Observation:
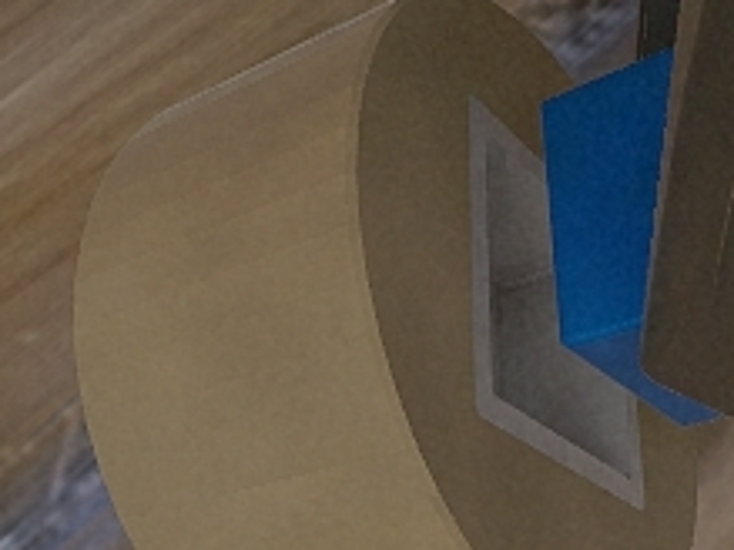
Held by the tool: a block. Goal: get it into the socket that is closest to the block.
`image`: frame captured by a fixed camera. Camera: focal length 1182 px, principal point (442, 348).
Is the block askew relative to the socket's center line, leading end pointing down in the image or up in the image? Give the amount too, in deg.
Down, 1°
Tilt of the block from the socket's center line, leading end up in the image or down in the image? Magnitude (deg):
Down, 1°
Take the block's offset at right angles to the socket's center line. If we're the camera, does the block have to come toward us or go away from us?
away from us
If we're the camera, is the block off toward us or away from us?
toward us
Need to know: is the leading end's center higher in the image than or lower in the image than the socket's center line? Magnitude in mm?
Higher, 2.4 mm
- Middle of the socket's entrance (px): (561, 311)
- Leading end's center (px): (611, 271)
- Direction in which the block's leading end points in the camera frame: [-0.83, 0.26, 0.50]
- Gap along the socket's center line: 7.4 mm
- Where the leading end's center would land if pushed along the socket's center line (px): (543, 292)
